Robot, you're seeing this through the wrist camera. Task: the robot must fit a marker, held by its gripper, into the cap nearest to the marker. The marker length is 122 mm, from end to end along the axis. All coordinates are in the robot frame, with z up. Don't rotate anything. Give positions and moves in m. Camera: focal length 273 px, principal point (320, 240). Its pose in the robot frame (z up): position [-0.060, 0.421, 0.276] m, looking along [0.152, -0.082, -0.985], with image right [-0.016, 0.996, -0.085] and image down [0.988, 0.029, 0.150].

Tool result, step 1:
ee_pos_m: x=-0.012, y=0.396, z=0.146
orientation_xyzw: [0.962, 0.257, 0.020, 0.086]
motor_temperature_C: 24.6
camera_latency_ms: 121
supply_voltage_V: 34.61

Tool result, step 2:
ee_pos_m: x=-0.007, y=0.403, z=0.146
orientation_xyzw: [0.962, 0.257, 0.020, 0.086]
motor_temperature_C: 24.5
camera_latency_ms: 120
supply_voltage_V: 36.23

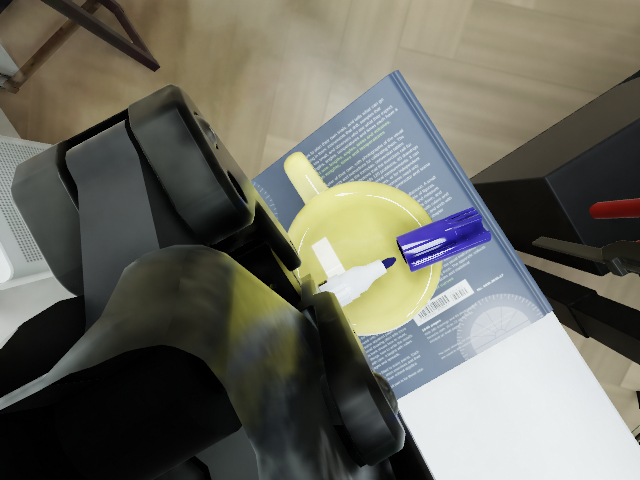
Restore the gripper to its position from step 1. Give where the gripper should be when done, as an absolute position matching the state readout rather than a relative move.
x=-0.012, y=0.396, z=0.146
